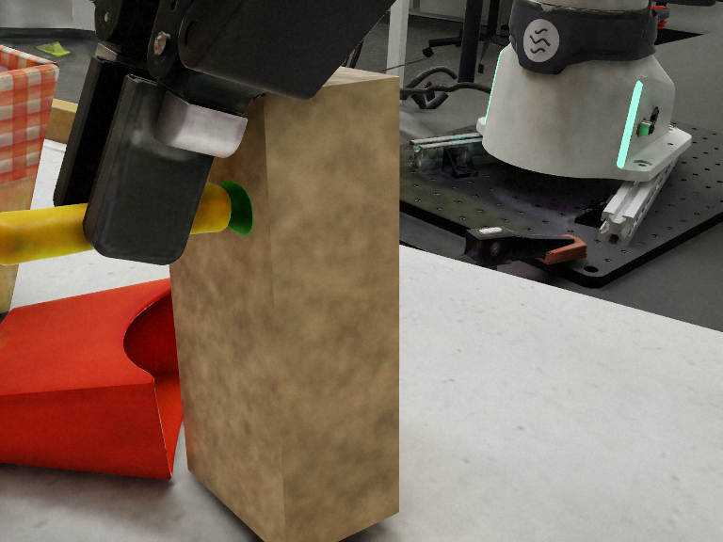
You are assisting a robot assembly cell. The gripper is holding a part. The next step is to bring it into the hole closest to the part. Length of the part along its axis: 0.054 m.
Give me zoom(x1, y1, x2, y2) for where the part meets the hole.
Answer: zoom(0, 20, 310, 330)
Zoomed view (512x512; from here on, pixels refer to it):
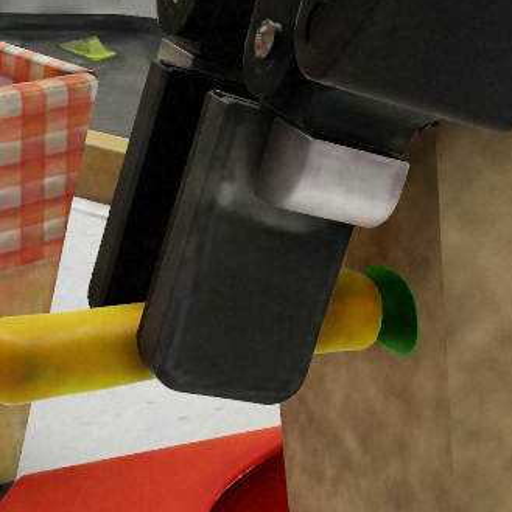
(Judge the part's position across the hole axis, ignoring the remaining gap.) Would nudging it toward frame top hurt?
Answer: Yes
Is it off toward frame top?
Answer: Yes
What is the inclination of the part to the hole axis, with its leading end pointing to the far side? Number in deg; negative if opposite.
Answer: 1
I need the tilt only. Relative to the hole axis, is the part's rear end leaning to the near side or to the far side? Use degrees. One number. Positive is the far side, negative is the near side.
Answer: -1
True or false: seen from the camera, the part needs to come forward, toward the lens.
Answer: True
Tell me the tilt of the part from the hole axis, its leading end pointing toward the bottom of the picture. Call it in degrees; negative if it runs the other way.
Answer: 3
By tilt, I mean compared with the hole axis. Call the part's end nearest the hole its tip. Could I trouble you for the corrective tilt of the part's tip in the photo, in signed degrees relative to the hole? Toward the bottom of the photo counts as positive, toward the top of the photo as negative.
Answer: -3°
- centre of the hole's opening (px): (390, 310)
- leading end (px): (368, 305)
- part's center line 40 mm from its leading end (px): (92, 345)
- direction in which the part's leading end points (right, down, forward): [0.80, -0.17, 0.58]
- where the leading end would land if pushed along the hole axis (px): (382, 302)
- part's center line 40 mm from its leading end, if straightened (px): (93, 360)
